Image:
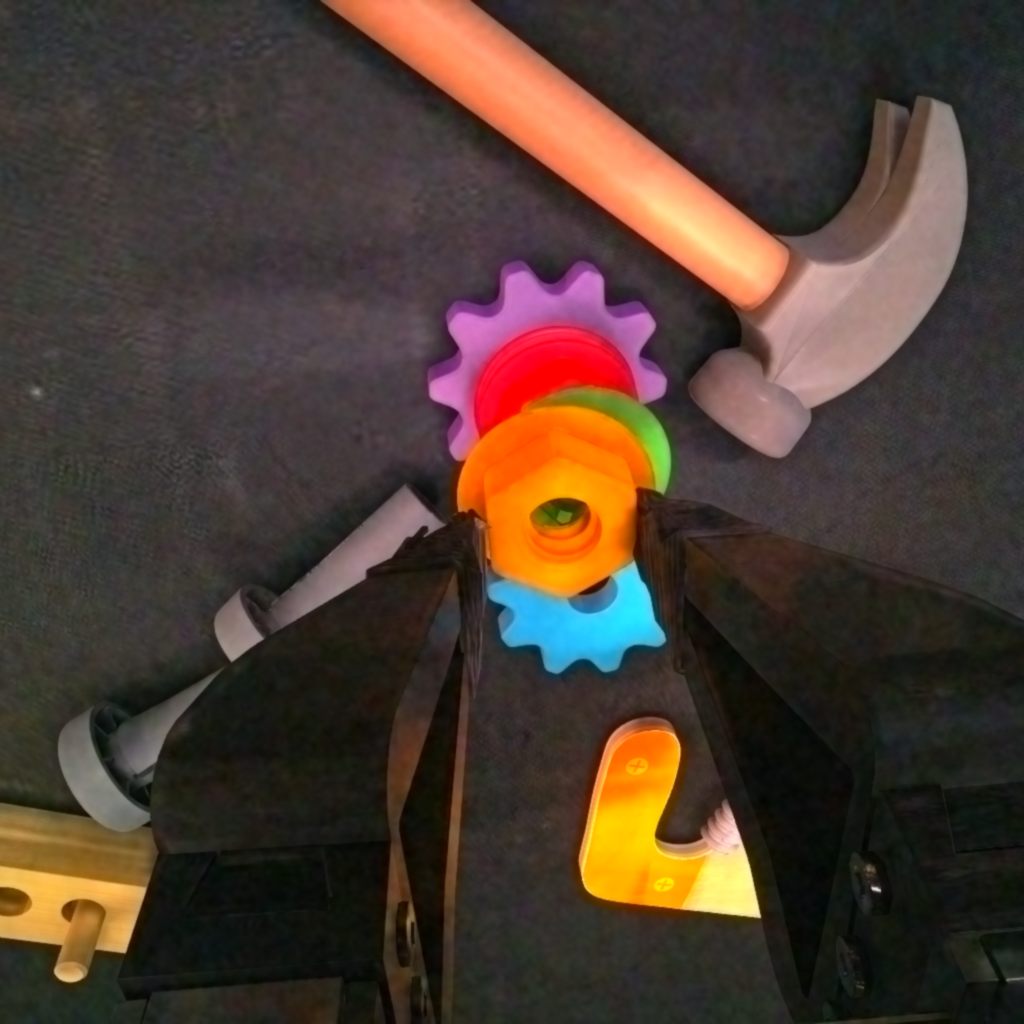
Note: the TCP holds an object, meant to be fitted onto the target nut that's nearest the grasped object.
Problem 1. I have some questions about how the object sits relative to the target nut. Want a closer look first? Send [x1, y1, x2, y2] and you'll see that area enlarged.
[330, 220, 810, 700]
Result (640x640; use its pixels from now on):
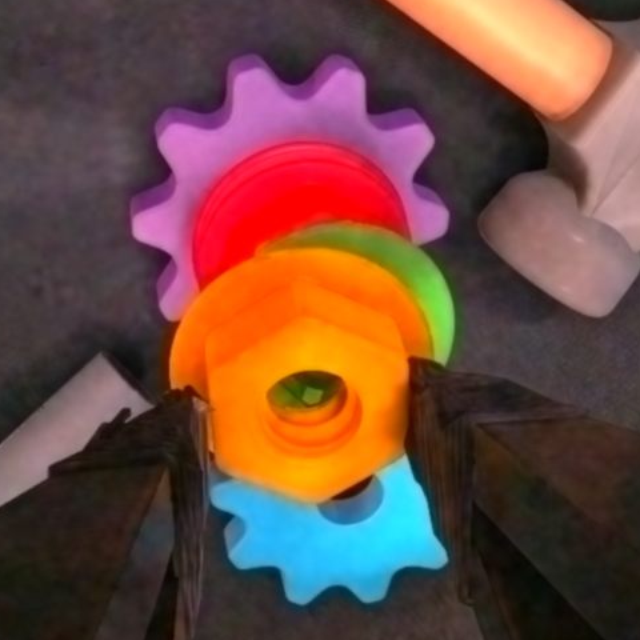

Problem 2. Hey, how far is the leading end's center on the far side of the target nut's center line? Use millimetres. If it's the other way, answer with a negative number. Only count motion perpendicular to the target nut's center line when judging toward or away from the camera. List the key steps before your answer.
Leading end at (301,365), target nut at (335,341)
Gap along the axis ≈ 10.9 mm
Pushed straight on, it lands at (288,327)
Its miss has a component of 28.9 px toward the camera
Scale that way ≈ 6.27 px/mm
Offset = 28.9 / 6.27 = 4.6 mm
Final answer: -4.6

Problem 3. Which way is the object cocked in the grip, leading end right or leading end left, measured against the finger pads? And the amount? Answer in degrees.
0°

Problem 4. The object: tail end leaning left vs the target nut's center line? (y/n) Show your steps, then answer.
Leading end at (301,365)
10 mm back along its center line: (308,405)
If it were straight, that would be at (314,404)
The difference has a component of 6.2 px left
At about 8.1 px/mm, that's 6.2 / 8.1 = 0.8 mm
Its tail end leans asin(0.8 / 10) = 5° that way, so its leading end points right
Final answer: yes

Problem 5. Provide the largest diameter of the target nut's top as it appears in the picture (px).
247 px

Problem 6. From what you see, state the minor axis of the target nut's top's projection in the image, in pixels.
215 px

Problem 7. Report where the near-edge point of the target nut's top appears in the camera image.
(297,234)

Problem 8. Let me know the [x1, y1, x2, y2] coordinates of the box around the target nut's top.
[213, 225, 456, 445]

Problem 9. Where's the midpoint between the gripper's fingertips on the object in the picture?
(305,393)

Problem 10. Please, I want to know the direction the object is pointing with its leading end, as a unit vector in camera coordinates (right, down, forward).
[-0.04, -0.52, 0.86]

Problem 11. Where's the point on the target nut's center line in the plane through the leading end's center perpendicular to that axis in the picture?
(350,379)
